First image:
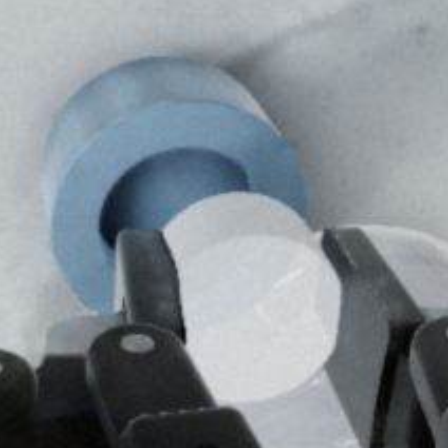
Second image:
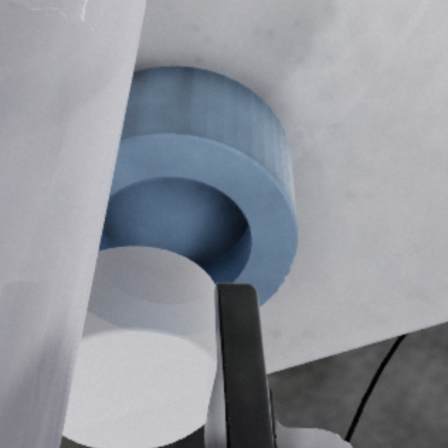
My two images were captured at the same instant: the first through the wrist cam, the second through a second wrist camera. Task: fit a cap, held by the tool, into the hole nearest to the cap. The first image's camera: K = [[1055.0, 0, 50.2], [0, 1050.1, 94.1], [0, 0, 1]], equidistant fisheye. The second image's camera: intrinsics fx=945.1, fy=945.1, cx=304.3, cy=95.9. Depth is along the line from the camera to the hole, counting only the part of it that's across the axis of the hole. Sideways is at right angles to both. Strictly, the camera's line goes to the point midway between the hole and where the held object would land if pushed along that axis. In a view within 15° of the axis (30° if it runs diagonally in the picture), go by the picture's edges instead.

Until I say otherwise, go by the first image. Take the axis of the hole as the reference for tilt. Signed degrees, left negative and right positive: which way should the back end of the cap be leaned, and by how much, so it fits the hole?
+2°
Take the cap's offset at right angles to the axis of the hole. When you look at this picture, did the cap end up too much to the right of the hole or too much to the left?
right
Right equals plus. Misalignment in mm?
4.6 mm
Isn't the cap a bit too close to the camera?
No
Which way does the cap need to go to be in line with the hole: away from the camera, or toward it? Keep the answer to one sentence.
It needs to go toward the camera.
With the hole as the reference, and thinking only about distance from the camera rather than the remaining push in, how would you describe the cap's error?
Further from the camera than the target
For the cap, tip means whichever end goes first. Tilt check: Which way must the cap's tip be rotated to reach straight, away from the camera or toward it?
The tip must be rotated 5° toward the camera.
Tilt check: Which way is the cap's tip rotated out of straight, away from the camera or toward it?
The tip is rotated 5° away from the camera.
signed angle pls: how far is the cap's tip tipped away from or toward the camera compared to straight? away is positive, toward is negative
+5°
